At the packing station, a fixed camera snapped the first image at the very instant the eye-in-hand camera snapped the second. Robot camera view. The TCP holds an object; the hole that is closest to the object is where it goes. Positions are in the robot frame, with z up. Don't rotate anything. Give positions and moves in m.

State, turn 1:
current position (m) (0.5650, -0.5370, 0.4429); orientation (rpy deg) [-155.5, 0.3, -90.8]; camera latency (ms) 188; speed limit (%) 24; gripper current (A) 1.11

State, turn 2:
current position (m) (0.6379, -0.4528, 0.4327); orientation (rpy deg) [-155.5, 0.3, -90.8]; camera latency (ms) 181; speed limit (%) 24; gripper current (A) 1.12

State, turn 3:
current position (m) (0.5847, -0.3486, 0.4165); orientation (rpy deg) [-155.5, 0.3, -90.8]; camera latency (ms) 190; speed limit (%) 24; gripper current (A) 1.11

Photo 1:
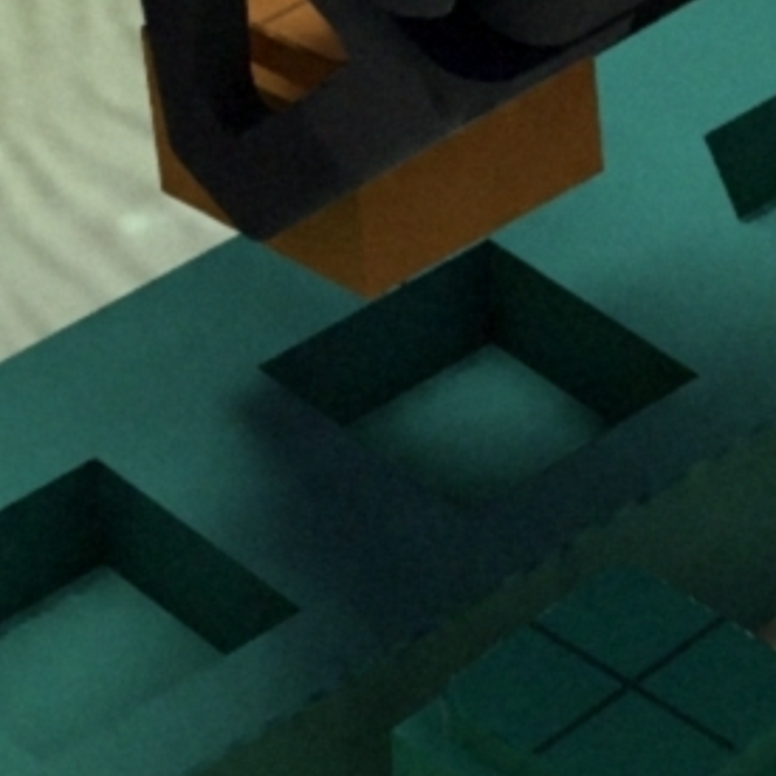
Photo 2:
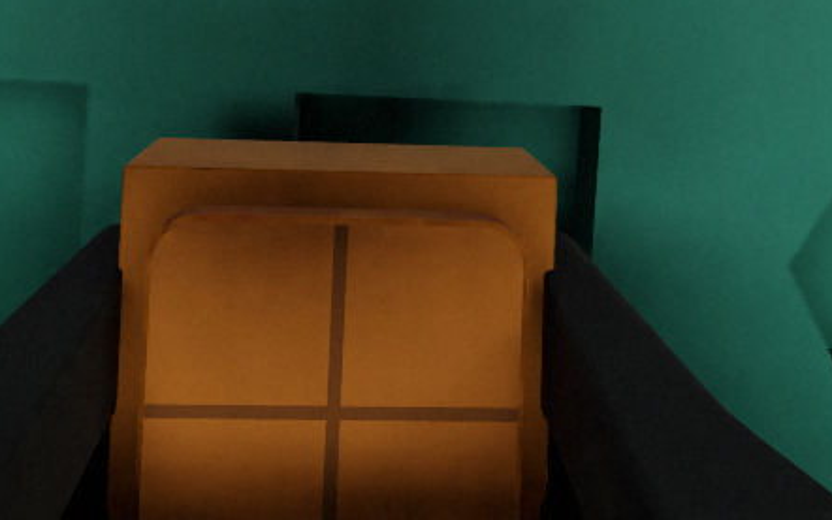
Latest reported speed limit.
24%

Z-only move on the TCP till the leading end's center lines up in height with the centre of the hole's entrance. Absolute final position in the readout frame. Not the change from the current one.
(0.5847, -0.3486, 0.3874)

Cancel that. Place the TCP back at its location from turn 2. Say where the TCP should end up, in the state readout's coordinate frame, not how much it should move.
(0.6379, -0.4528, 0.4327)
